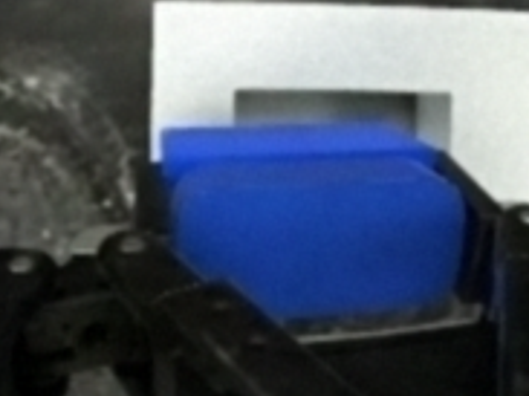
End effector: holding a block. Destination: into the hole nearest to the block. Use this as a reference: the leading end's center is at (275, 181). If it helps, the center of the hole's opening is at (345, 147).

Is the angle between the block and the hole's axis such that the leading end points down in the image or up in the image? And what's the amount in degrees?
up, 7°
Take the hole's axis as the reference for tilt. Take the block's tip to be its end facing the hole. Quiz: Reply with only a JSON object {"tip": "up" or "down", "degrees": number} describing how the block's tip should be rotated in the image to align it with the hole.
{"tip": "down", "degrees": 7}
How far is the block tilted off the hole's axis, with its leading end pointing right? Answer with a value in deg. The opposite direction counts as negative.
-5
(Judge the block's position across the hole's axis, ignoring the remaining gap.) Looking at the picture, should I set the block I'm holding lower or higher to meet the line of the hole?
higher
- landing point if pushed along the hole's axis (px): (273, 178)
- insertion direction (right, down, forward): [0.09, 0.02, 1.00]
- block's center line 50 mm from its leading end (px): (317, 238)
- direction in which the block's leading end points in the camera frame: [0.00, -0.10, 1.00]
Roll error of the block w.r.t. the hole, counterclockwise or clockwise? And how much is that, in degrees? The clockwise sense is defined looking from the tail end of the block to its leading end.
counterclockwise, 2°
